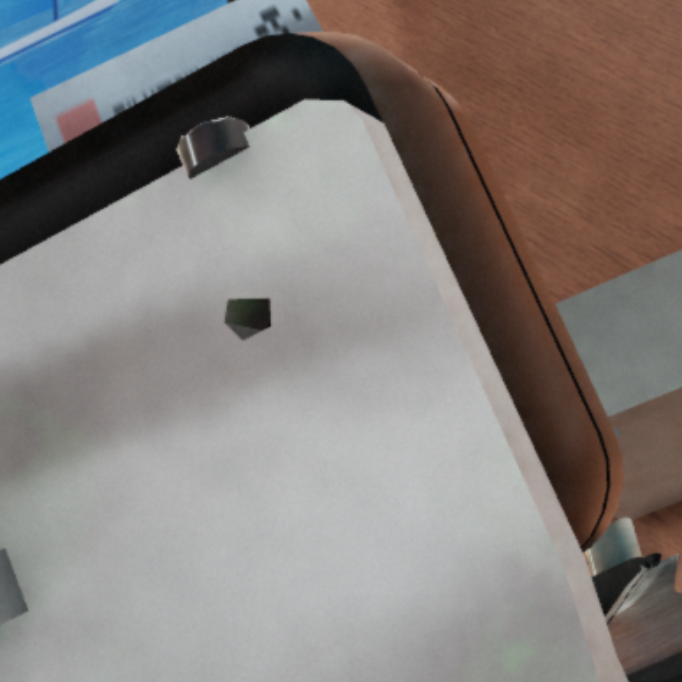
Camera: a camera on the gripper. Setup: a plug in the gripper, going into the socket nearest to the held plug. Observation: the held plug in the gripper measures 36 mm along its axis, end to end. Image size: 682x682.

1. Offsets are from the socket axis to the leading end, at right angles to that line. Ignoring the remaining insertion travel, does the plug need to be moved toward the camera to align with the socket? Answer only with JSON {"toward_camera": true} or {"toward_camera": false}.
{"toward_camera": false}

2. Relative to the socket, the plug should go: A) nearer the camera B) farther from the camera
B

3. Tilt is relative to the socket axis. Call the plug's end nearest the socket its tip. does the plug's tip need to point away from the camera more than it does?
no

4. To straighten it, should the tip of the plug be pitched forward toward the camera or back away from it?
The tip should be pitched forward toward the camera.

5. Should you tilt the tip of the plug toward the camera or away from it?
toward
